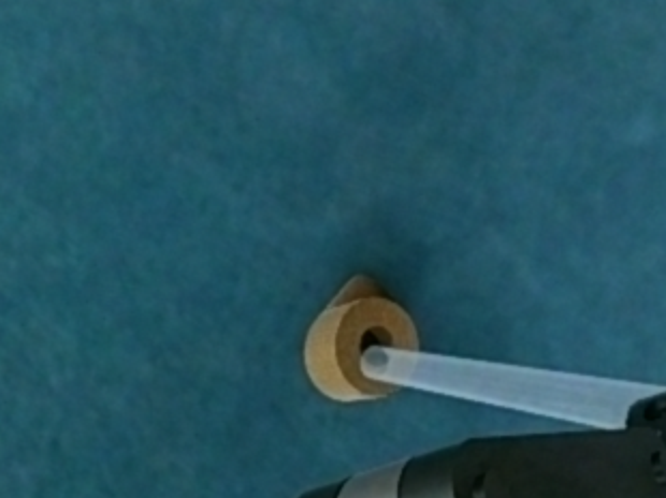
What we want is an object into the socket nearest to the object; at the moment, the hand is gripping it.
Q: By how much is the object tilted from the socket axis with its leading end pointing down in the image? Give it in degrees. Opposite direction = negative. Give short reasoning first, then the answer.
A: Leading end at (374, 362)
50 mm back along its center line: (441, 374)
If it were straight, that would be at (446, 349)
The difference has a component of 23.5 px down in the image
At about 3.4 px/mm, that's 23.5 / 3.4 = 6.9 mm
Its rear end leans asin(6.9 / 50) = 8° that way, so its leading end points up in the image
Answer: -8
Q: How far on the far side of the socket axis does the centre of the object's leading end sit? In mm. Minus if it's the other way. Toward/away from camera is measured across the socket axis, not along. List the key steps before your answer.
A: Leading end at (374, 362), socket at (377, 345)
Gap along the axis ≈ 10.1 mm
Pushed straight in, it lands at (362, 364)
Its miss has a component of 18.0 px toward the camera
Scale that way ≈ 2.45 px/mm
Offset = 18.0 / 2.45 = 7.3 mm
Answer: -7.3
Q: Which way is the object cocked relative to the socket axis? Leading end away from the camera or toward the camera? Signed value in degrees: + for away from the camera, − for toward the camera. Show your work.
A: If it were straight, the object would be seen about 27° from end-on
It's seen about 25° from end-on
Its rear end leans 27 - 25 = 2° toward the camera, so its leading end points away from the camera
Answer: 2
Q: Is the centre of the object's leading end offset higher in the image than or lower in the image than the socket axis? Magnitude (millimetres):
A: lower, 5.4 mm
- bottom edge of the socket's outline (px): (380, 366)
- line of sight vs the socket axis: 27°
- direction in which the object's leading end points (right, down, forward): [-0.47, 0.23, 0.85]
